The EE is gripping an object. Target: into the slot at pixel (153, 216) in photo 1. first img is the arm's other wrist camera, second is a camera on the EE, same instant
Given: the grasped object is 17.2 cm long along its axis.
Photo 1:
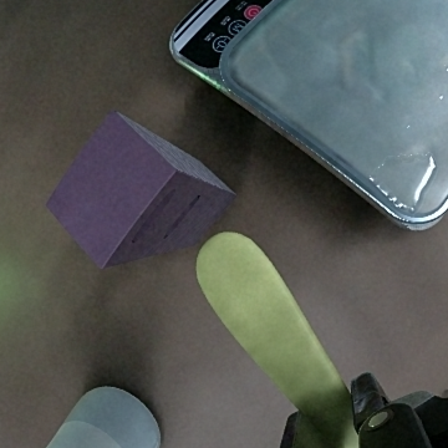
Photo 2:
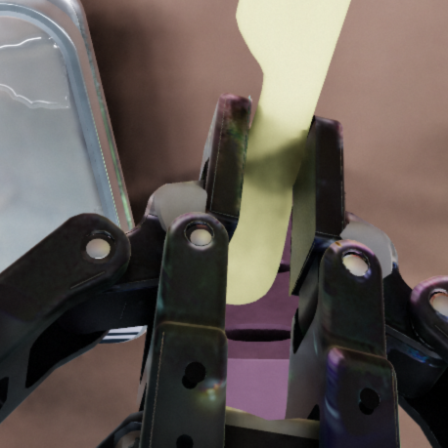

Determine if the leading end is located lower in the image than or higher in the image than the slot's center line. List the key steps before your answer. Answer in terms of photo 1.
Leading end at (210, 238), slot at (153, 216)
Gap along the axis ≈ 21.1 mm
Pushed straight in, it lands at (163, 194)
Its miss has a component of 22.9 px up in the image
Scale that way ≈ 3.06 px/mm
Offset = 22.9 / 3.06 = 7.5 mm
Final answer: Higher

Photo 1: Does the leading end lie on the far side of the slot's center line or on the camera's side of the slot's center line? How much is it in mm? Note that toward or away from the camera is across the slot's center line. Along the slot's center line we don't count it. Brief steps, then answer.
Photo 1: leading end at (210, 238), slot at (153, 216)
Photo 2: leading end at (227, 300), slot at (258, 332)
Let g be the gap along the axis, d the offset away from photo 1's camera, and s the offset downward in photo 1
s ≈ -7.5 mm
In photo 1 it looks 17.6 mm out along the axis: 0.95 g + 0.31 d + 0.01 s = 17.6
In photo 2 it looks 9.4 mm out along the axis: 0.64 g + 0.74 d - 0.21 s = 9.4
Solving: g = 21.1 mm, d = -7.7 mm
Final answer: 7.7 mm to the camera's side

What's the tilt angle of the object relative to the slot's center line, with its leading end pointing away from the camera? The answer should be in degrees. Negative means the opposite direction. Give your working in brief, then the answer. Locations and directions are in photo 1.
If it were straight, the object would be seen about 81° from end-on
It's seen about 75° from end-on
Its tail end leans 81 - 75 = 6° towards the camera, so its leading end points away from the camera
Final answer: 6

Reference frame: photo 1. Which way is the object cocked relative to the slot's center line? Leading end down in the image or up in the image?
Up

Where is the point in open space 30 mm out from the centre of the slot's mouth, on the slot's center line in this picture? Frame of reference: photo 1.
(216, 276)

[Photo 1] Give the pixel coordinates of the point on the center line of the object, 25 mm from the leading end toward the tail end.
(255, 306)

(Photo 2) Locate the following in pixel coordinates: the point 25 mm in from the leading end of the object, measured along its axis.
(243, 253)

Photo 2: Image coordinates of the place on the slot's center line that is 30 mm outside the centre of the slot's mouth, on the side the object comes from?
(257, 266)

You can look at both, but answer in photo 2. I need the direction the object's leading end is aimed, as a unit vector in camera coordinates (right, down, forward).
[-0.21, 0.75, 0.63]

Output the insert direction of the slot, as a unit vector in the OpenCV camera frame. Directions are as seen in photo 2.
[0.00, 0.87, 0.50]

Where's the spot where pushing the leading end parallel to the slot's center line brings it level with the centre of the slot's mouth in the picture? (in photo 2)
(229, 346)
